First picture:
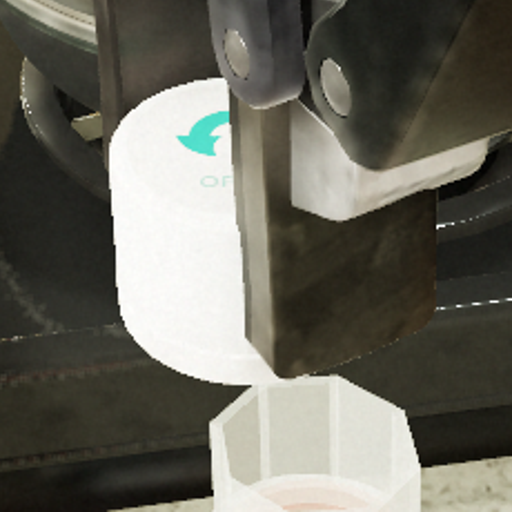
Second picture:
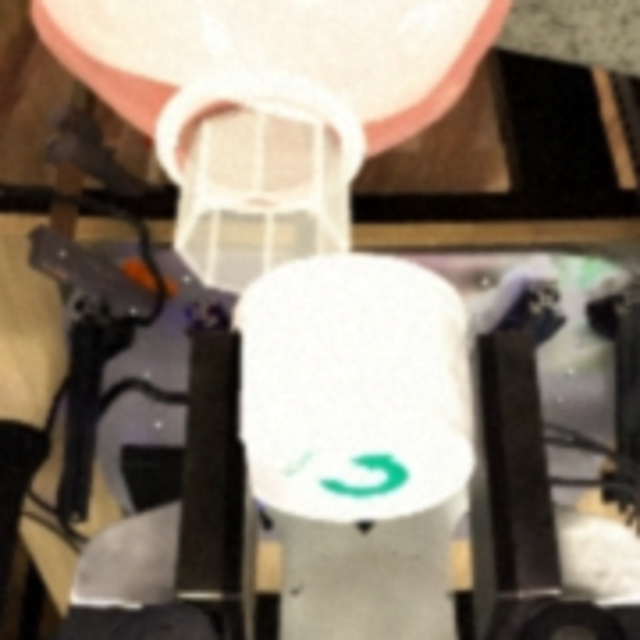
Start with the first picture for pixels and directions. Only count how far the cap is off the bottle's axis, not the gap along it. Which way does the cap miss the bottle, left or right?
left
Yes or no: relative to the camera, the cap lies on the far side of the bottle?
Yes
